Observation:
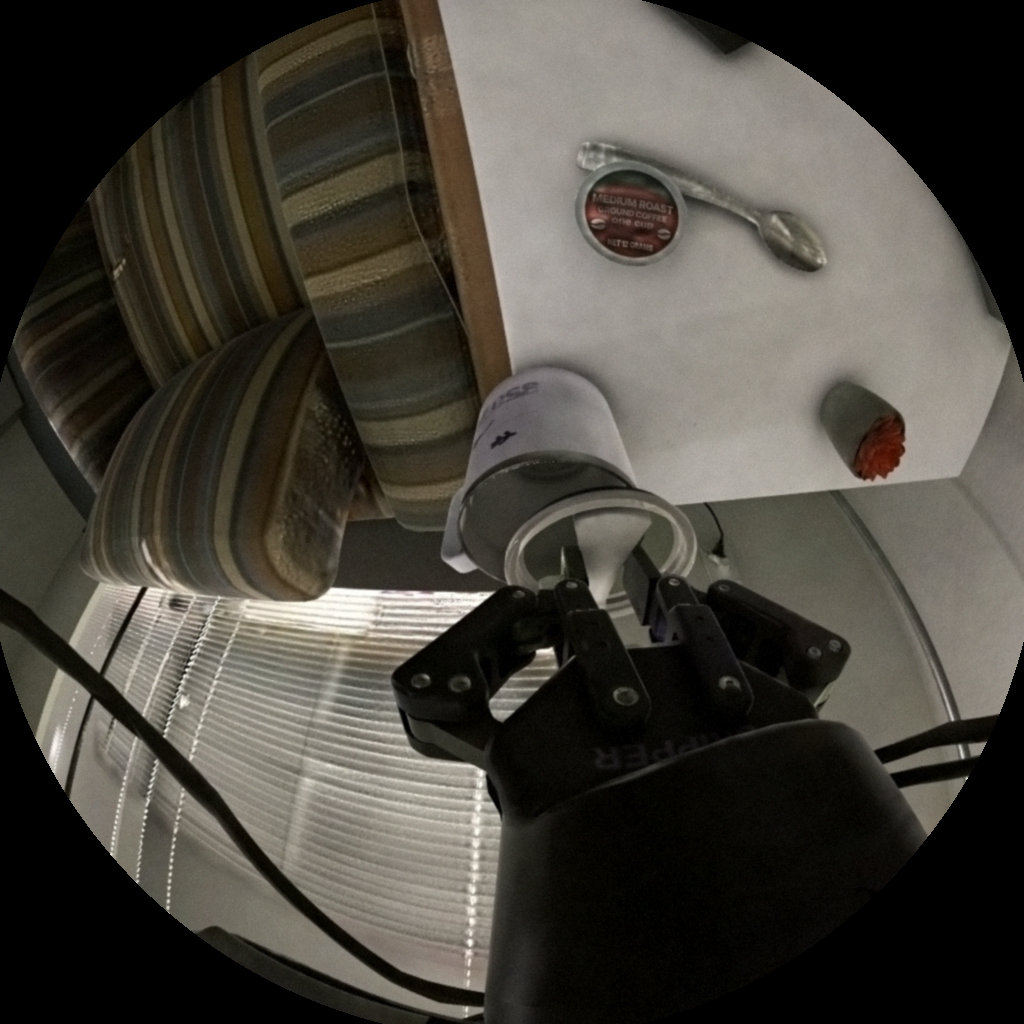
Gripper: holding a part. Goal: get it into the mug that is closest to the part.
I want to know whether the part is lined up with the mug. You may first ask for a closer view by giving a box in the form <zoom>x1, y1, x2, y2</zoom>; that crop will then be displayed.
<zoom>360, 320, 760, 720</zoom>
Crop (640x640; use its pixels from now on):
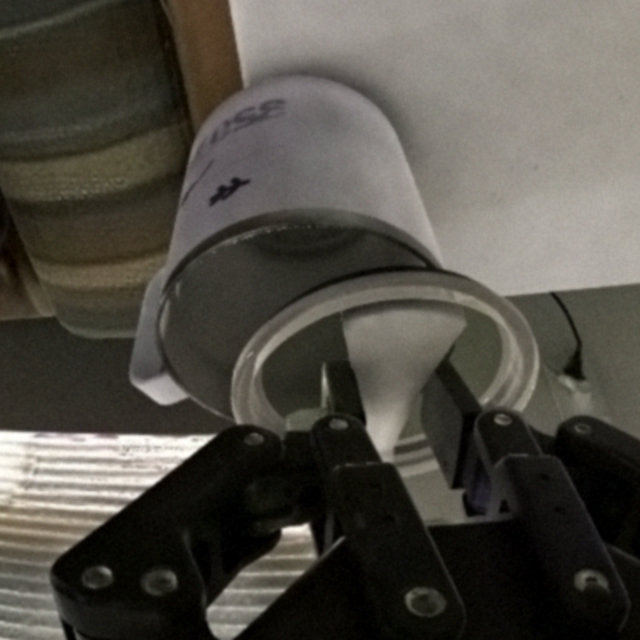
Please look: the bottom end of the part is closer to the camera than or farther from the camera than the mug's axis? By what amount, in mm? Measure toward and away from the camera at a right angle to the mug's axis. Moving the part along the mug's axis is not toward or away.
Farther, 13 mm
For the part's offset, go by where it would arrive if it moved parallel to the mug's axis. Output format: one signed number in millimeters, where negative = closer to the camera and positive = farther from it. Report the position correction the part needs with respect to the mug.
-13
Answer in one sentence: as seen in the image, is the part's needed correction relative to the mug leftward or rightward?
Its needed correction is leftward.
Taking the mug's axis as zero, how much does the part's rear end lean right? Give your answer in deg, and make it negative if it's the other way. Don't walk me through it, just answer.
0
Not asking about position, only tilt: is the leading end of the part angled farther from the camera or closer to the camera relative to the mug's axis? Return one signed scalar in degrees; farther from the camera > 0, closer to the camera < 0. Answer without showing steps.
1
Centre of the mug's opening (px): (307, 347)
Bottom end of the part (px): (383, 374)
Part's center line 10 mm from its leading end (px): (388, 400)
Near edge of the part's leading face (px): (378, 265)
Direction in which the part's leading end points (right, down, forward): [0.03, -0.69, 0.73]
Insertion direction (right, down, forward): [0.04, -0.70, 0.71]
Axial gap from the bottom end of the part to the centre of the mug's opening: 3 mm
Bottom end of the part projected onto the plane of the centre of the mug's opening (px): (382, 367)
